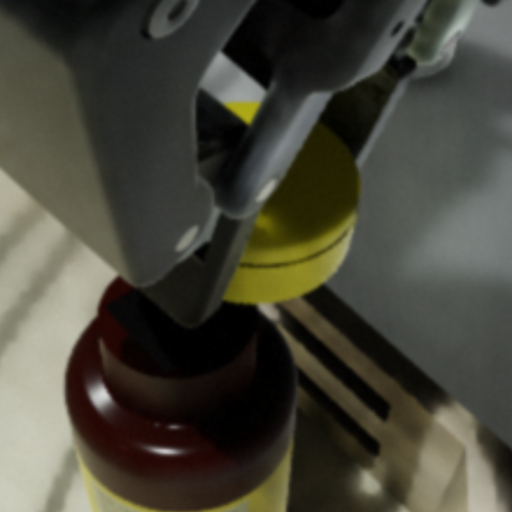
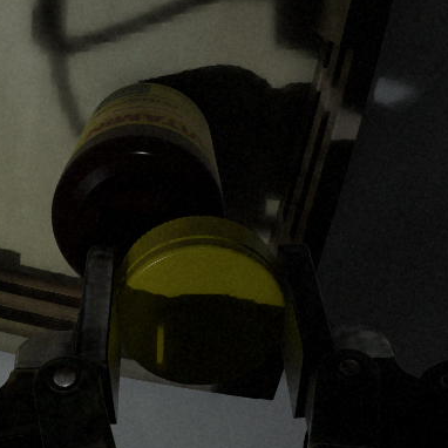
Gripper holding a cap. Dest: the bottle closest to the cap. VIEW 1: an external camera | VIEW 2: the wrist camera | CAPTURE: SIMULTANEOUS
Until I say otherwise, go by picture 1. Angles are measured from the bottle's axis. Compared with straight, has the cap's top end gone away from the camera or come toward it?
Toward

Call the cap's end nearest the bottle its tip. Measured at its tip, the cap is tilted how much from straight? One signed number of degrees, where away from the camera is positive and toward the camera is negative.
+3°

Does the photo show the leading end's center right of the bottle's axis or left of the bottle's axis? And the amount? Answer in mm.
right, 13.5 mm

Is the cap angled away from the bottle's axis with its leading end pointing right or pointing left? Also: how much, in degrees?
left, 4°

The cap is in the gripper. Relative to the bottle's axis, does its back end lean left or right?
right

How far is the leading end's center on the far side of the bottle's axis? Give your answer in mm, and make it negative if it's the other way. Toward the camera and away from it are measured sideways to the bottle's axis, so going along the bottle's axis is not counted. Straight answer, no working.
10.1

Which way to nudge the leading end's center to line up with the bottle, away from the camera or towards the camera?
towards

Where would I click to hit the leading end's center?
[247, 222]

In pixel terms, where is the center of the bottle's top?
[177, 312]

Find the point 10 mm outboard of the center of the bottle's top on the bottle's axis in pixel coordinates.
[175, 277]

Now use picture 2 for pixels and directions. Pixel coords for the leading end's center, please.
[199, 288]

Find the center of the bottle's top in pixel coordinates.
[134, 249]

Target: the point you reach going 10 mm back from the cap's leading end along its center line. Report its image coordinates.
[200, 310]

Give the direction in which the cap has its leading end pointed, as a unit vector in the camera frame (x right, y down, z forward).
[-0.02, -0.29, 0.96]

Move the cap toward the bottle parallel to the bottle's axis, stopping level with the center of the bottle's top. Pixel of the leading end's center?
[197, 263]

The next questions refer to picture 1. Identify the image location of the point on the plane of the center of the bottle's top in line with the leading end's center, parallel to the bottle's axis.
[244, 274]
